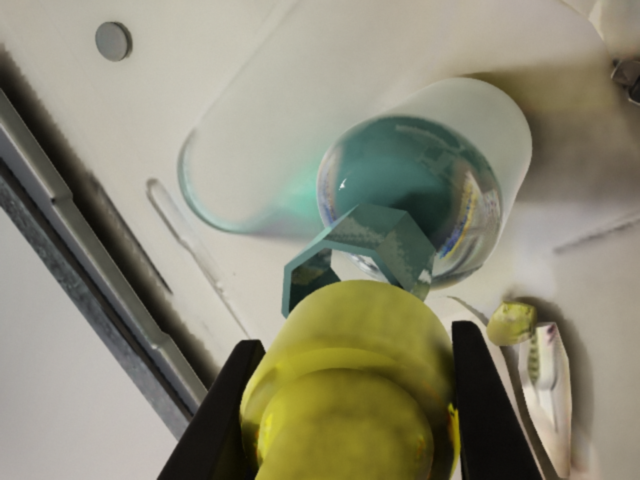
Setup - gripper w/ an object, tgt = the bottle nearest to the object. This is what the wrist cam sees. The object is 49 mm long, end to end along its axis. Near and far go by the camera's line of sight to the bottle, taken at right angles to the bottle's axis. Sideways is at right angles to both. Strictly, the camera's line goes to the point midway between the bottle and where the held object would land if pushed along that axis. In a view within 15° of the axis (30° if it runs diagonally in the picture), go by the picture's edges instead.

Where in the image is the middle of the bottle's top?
(342,304)

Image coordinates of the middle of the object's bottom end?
(365,364)

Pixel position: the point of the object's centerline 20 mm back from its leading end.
(349,425)

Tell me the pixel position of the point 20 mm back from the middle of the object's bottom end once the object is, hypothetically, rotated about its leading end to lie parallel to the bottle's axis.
(321,437)

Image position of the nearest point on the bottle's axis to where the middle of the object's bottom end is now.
(324,327)

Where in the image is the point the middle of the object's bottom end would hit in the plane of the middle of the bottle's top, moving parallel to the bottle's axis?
(380,339)

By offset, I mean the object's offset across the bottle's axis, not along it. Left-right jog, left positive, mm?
8.7 mm

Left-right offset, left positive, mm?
-8.7 mm

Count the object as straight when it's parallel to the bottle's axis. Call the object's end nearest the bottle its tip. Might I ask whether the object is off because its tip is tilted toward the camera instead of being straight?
No

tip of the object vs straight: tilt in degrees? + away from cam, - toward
+11.3°

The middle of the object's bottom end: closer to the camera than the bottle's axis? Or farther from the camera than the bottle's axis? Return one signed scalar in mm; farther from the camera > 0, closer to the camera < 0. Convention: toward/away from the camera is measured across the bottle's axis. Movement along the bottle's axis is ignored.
1.3

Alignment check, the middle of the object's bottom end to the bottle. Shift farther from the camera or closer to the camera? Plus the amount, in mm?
1.3 mm closer

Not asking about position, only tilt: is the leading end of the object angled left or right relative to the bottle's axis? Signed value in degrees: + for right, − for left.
-5.9
